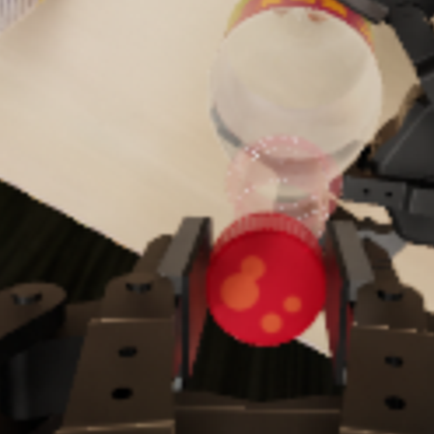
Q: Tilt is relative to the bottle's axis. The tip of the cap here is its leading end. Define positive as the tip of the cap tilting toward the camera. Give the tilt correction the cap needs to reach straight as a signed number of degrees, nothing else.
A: 22
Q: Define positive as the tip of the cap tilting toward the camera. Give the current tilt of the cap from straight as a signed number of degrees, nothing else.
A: -22
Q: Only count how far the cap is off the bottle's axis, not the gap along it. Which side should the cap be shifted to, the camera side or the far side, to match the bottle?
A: The camera side, 9 mm.
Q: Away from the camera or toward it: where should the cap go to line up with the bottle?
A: Toward it
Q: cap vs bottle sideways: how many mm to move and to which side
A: 2 mm, right
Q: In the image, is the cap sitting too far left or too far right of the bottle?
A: Left
